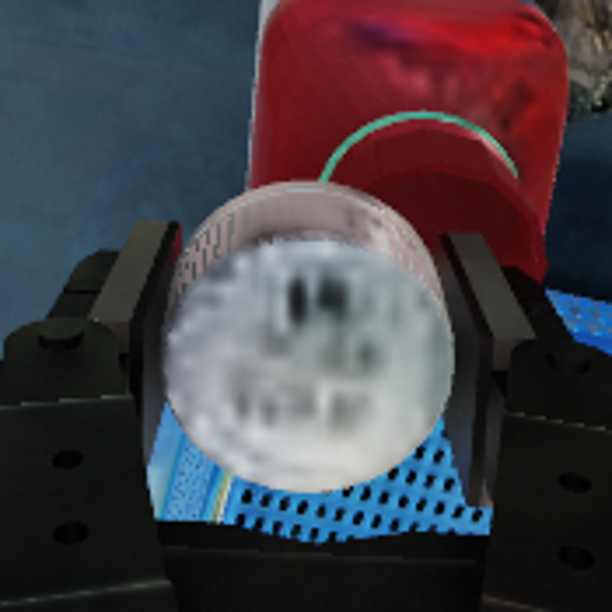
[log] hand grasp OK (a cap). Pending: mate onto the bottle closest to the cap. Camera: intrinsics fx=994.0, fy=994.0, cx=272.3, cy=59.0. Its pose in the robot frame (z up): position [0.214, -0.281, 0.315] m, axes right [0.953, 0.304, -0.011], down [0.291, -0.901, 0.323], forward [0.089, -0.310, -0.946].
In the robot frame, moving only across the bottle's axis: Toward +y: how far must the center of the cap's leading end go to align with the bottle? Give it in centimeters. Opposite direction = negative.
0.94

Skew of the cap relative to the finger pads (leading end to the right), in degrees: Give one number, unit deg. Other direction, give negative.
-1

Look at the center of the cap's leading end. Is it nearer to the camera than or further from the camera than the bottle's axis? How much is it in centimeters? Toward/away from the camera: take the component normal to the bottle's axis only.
Further, 0.03 cm

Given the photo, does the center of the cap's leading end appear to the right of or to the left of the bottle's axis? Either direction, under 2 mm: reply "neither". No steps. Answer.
Left

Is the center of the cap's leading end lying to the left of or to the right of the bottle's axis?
Left

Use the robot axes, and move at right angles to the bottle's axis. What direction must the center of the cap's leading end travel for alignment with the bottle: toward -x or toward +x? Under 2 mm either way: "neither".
+x

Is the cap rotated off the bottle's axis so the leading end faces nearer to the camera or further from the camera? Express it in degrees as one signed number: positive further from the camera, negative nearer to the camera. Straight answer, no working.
4

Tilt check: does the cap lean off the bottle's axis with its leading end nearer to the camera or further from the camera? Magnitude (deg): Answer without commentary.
Further, 4 degrees

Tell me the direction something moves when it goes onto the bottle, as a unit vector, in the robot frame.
[0.00, 0.00, -1.00]

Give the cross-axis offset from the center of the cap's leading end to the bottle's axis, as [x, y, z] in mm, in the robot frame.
[17.6, 9.4, 0.0]

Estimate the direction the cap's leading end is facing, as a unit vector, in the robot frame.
[0.03, -0.06, -1.00]

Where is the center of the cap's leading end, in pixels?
[304, 307]

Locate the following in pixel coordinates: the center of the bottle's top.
[433, 266]

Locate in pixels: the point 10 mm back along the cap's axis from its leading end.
[305, 343]

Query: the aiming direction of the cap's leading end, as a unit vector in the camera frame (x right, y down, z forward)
[0.02, -0.26, 0.97]

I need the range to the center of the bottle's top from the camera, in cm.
15.6 cm

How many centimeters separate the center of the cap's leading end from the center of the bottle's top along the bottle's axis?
0.58 cm

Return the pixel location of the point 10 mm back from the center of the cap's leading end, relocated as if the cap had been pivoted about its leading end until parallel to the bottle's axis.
[306, 347]

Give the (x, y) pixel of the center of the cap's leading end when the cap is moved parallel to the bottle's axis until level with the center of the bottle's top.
[304, 285]
